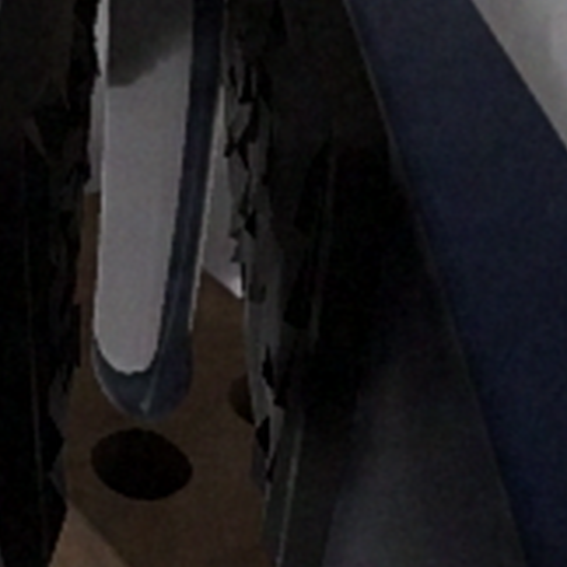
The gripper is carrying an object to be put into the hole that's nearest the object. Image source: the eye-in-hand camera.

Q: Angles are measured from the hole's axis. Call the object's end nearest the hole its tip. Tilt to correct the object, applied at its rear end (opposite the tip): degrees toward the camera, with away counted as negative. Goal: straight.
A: -14.6°
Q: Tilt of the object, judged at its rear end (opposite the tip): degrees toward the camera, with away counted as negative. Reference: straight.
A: 14.6°
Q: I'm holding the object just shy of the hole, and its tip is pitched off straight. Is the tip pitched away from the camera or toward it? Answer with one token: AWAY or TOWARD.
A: AWAY
